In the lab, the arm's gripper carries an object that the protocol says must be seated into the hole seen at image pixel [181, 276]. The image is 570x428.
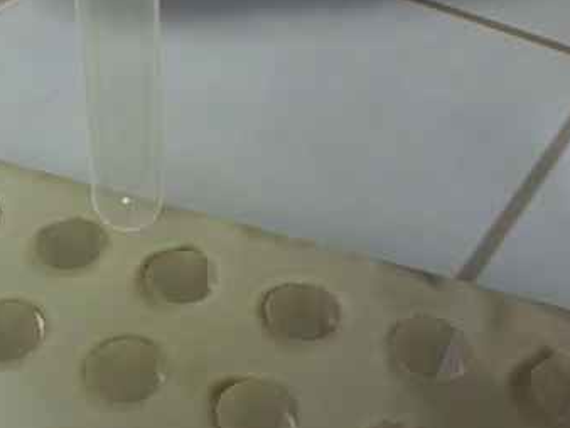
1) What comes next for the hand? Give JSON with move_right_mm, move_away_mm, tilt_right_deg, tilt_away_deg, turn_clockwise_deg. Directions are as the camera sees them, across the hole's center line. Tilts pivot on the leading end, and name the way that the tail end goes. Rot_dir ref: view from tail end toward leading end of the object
{"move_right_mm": 8.5, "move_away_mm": -4.7, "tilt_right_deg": 0, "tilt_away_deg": -8, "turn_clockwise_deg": 0}
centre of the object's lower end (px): (129, 225)
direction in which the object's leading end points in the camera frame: [0.01, 0.75, 0.66]
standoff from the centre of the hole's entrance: 8 mm
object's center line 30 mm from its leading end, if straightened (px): (120, 63)
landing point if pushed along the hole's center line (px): (131, 257)
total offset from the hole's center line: 10 mm
